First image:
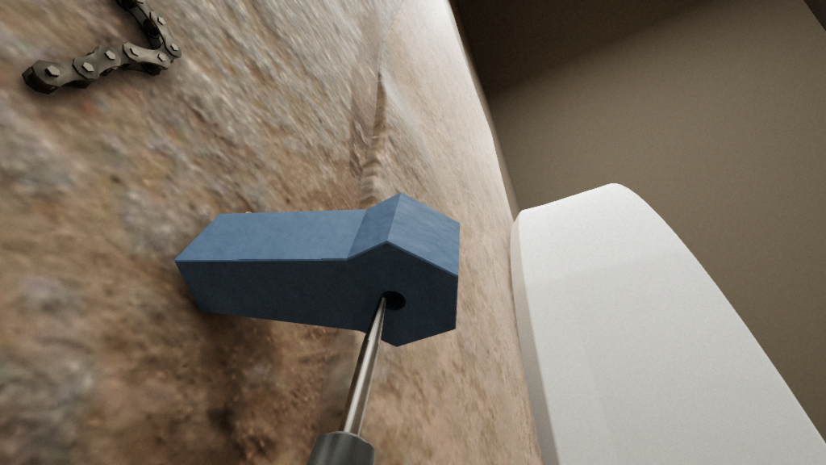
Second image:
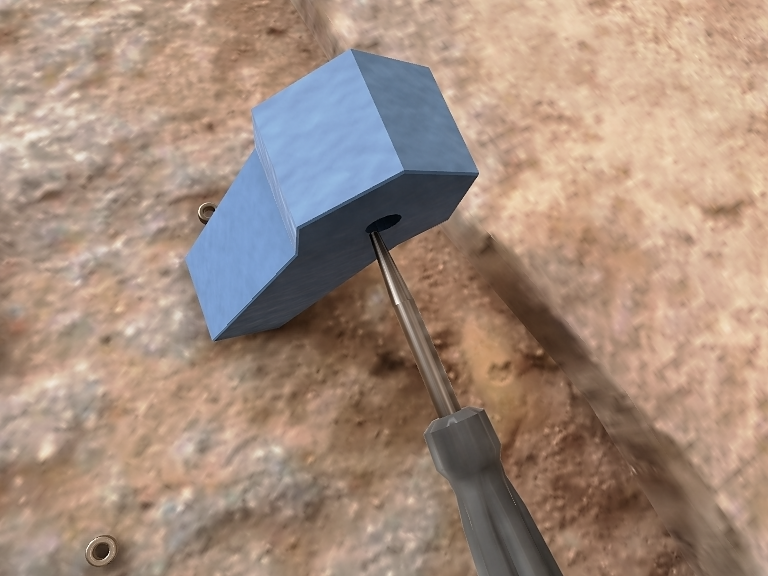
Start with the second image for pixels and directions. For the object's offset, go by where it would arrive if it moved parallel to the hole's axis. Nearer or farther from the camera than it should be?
farther
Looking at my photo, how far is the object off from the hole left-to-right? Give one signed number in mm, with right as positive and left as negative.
-3 mm
